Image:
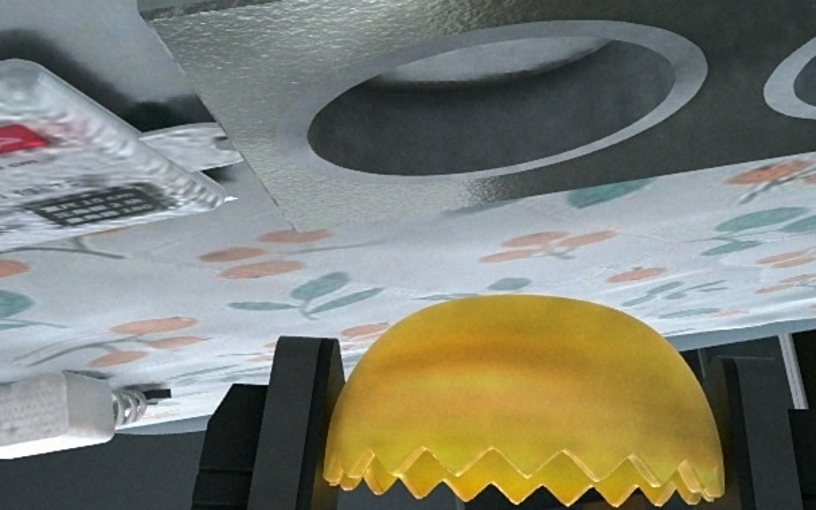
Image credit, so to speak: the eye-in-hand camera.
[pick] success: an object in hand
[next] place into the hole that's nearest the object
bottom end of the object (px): (525, 315)
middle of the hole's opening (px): (492, 117)
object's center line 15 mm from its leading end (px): (522, 437)
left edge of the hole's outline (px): (311, 149)
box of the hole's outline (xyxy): [307, 36, 675, 175]
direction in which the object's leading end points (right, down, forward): [0.04, -0.95, 0.30]
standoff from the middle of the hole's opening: 25.6 mm
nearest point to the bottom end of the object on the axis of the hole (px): (526, 312)
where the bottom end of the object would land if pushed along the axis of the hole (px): (491, 122)
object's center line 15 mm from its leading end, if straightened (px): (547, 436)
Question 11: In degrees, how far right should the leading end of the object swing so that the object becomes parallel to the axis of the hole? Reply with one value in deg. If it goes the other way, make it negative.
-11
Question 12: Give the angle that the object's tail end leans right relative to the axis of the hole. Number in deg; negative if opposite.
-11
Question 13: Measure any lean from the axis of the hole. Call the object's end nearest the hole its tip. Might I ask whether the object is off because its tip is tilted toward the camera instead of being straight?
No
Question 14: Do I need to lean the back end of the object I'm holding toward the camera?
No.
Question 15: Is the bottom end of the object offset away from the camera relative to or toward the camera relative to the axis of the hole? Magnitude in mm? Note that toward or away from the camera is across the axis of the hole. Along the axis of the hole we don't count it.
away, 2.0 mm
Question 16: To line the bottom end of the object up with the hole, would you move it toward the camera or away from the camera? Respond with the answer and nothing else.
toward
